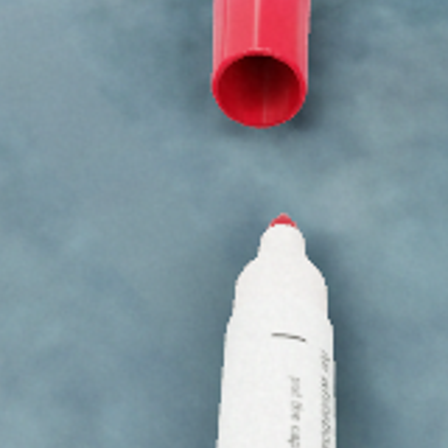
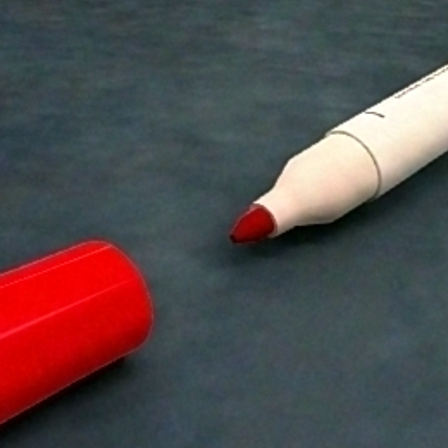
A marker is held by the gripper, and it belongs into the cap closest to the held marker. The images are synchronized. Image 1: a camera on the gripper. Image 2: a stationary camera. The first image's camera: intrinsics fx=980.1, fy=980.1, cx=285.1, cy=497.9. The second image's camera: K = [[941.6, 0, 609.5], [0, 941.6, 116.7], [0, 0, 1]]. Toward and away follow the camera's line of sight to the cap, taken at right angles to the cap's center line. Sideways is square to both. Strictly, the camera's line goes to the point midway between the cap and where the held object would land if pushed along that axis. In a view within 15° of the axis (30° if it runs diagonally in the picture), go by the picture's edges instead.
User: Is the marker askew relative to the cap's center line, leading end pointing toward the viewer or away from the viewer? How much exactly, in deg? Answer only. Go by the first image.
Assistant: 9.4° away

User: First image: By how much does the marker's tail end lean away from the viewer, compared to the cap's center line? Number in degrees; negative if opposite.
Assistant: -9.4

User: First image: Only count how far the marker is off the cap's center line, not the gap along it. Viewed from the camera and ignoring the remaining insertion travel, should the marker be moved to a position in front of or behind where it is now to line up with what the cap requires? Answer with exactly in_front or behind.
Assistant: in_front

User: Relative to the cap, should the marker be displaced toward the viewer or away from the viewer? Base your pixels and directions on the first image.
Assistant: Toward the viewer

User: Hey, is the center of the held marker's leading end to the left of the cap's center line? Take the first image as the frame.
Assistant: No

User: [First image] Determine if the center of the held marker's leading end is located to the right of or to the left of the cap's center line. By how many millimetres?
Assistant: 4 mm right
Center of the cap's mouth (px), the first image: (259, 90)
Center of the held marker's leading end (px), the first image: (283, 218)
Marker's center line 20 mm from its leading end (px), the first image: (280, 305)
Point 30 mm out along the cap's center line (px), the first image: (254, 229)
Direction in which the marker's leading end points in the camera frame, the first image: [0.02, -0.79, 0.62]
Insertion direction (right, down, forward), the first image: [0.01, -0.88, 0.48]
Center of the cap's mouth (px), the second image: (112, 295)
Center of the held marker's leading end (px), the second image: (233, 238)
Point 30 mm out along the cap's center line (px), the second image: (282, 217)
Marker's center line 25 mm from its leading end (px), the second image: (345, 169)
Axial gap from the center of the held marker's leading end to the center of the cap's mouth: 24 mm
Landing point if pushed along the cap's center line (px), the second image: (90, 304)
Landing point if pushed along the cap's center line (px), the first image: (284, 108)
